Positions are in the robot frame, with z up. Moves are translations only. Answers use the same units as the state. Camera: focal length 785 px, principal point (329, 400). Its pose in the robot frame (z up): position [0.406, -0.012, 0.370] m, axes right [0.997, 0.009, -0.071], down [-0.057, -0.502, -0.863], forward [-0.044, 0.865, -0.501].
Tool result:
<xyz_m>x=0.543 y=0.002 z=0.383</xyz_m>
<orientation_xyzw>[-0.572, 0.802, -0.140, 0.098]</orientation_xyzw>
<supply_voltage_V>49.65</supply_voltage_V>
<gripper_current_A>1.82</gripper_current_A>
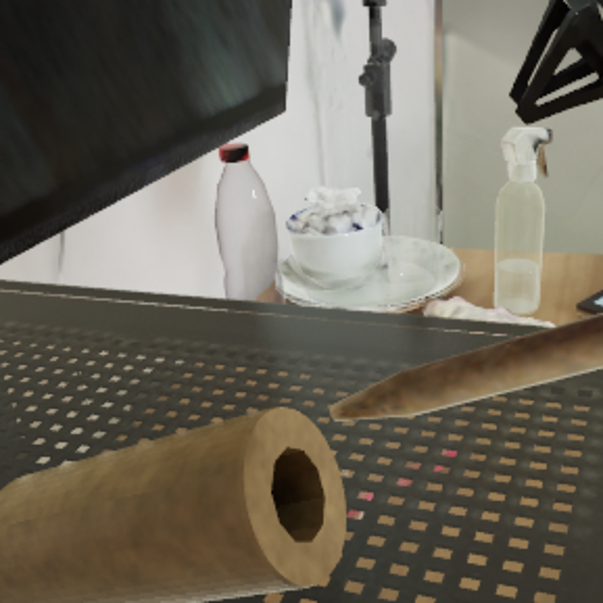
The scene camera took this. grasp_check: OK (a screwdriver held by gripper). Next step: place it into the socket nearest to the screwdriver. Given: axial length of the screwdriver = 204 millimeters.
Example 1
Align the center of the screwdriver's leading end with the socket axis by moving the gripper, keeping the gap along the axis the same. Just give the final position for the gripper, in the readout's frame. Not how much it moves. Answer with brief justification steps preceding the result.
Now at x=0.543 y=0.002 z=0.383
Move by x=0.003 y=-0.001 z=-0.008
x: 0.543 + 0.003 = 0.546
y: 0.002 - 0.001 = 0.001
z: 0.383 - 0.008 = 0.375
Answer: x=0.546 y=0.001 z=0.375

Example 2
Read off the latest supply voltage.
49.65 V
